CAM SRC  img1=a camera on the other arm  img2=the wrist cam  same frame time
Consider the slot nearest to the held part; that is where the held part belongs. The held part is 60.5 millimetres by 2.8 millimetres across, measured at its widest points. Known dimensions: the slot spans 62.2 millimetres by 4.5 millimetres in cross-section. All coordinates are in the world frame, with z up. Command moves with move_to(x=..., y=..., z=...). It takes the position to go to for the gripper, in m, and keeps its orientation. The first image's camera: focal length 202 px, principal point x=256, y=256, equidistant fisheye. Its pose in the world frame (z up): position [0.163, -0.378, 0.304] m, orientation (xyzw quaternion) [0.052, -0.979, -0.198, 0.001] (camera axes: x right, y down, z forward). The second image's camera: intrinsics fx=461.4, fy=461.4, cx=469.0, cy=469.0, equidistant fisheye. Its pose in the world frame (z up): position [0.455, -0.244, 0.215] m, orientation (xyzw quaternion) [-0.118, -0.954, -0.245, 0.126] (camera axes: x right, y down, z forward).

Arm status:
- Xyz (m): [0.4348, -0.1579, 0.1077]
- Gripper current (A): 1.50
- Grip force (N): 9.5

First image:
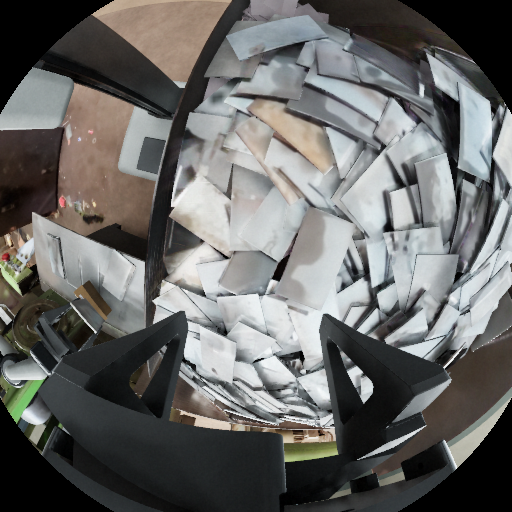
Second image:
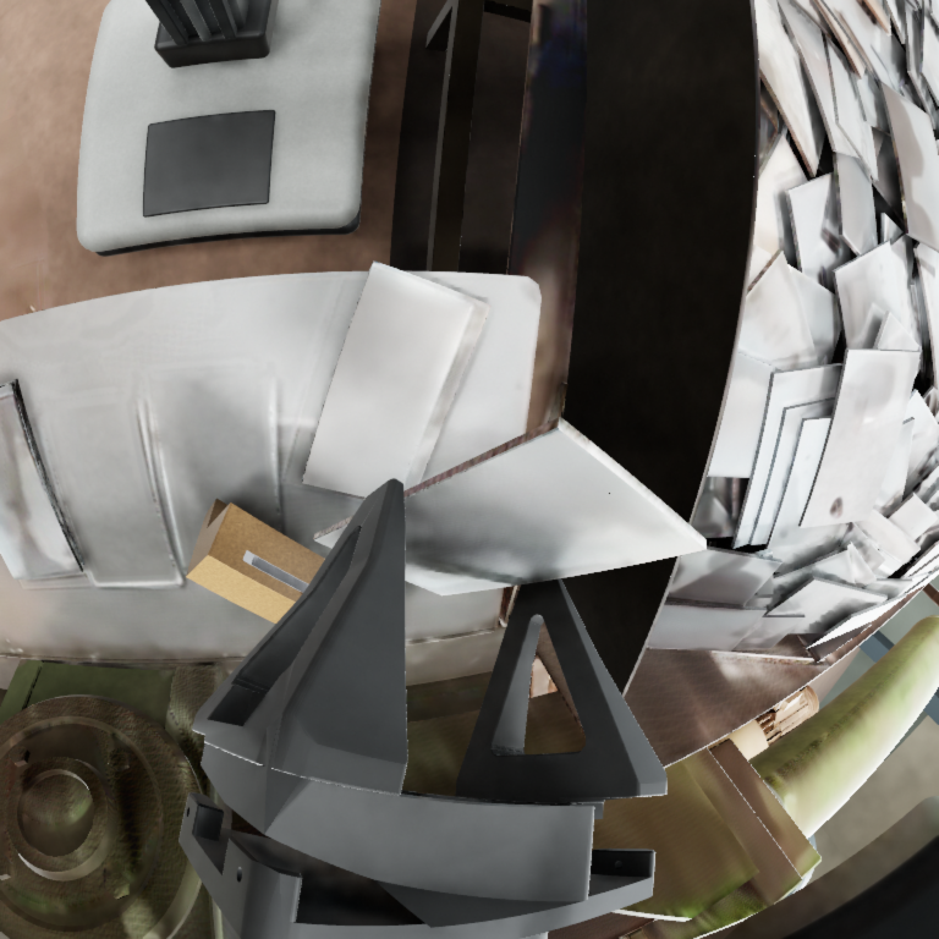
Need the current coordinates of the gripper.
[0.4348, -0.1579, 0.1077]
